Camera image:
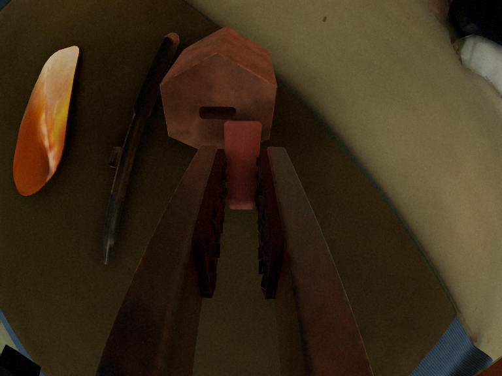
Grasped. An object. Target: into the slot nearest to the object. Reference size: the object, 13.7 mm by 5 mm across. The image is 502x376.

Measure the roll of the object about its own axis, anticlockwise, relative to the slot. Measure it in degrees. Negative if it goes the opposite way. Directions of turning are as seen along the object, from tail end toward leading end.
2

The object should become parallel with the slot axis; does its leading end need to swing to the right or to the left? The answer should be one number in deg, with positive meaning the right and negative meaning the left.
1

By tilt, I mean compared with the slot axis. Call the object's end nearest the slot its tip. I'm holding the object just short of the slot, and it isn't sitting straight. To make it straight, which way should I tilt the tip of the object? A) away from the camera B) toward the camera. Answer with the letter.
A

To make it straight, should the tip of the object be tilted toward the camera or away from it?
The tip should be tilted 8° away from the camera.

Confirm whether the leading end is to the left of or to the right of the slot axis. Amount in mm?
right, 10 mm

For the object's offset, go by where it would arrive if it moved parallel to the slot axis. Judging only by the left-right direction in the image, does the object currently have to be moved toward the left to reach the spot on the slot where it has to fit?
Yes
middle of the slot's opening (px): [217, 113]
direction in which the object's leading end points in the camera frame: [-0.01, -0.86, 0.51]
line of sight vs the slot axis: 34°

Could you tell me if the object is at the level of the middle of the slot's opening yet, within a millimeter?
no
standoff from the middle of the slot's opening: 8 mm
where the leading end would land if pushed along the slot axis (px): [243, 112]
